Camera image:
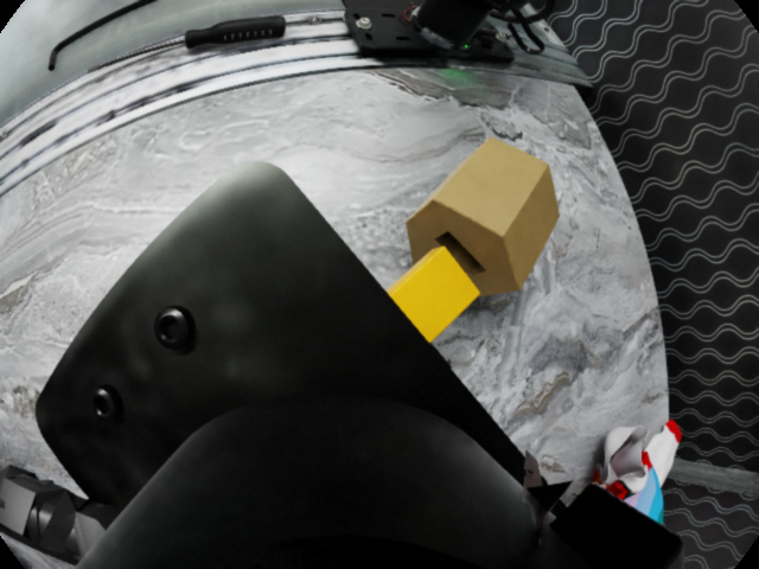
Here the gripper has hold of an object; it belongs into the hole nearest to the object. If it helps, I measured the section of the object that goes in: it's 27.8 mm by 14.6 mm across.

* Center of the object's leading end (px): (456, 270)
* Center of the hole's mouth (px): (460, 254)
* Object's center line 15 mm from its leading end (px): (433, 292)
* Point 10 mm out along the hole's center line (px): (450, 268)
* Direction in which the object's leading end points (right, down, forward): [0.74, -0.66, 0.14]
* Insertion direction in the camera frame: [0.62, -0.73, 0.29]
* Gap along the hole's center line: 17.1 mm
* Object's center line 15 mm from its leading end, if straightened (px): (438, 294)
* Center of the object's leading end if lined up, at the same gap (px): (442, 278)
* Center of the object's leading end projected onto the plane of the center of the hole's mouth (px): (475, 244)
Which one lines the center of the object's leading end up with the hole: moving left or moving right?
Left
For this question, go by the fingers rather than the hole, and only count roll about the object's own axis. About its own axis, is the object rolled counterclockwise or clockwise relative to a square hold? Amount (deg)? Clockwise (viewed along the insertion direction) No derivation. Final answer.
2 deg clockwise
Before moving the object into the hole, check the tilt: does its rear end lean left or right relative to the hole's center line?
Left
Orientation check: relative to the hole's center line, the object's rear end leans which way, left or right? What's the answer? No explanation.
Left
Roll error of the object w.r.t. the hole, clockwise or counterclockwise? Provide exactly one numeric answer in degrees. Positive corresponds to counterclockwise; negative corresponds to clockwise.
-1
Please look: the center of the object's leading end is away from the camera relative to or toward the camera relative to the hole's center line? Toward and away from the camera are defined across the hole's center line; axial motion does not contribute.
Toward
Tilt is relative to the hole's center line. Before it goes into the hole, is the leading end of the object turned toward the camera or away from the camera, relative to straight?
toward
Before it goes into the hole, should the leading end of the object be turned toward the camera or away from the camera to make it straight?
away
